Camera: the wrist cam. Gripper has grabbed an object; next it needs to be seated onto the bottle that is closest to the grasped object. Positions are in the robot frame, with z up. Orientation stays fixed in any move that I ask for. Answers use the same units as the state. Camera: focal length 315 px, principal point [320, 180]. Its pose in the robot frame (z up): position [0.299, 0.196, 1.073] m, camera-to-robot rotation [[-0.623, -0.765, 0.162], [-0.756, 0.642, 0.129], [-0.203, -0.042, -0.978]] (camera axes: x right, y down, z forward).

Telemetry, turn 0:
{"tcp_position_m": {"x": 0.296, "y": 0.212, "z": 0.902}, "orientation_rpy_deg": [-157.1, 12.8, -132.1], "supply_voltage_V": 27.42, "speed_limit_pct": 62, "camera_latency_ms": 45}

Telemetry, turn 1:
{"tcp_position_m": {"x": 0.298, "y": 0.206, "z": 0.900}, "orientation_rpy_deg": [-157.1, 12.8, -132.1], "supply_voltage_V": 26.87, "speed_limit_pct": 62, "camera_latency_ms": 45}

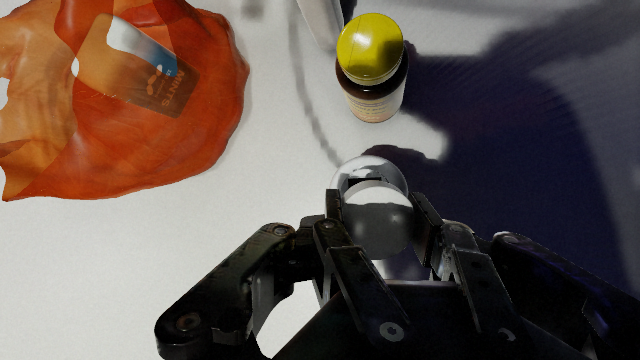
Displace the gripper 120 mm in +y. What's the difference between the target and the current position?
{"x": 0.000, "y": 0.120, "z": 0.000}
